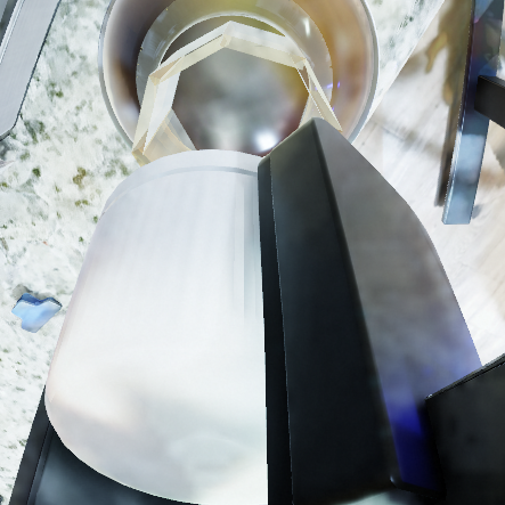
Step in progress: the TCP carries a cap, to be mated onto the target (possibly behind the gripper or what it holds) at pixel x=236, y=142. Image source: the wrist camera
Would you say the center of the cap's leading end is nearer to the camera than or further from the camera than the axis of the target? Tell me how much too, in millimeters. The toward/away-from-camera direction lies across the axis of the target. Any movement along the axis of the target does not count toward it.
further, 13.7 mm

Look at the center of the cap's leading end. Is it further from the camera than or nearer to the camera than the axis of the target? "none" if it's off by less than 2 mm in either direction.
further

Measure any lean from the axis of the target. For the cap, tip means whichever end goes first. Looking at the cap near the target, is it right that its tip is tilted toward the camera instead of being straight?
Yes

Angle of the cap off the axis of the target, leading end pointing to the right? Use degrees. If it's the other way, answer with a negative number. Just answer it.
0

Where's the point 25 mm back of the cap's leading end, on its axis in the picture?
x=199, y=449

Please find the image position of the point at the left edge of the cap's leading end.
x=96, y=246

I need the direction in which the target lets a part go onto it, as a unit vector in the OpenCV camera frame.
[0.00, -0.35, 0.94]

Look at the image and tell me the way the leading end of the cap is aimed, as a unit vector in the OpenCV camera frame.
[0.02, -0.49, 0.87]

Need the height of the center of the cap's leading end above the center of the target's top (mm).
4.4 mm

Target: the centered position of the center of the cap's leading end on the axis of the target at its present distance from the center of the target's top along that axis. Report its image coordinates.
x=235, y=154

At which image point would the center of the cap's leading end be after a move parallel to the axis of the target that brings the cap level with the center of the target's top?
x=221, y=243

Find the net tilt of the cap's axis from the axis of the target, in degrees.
9°
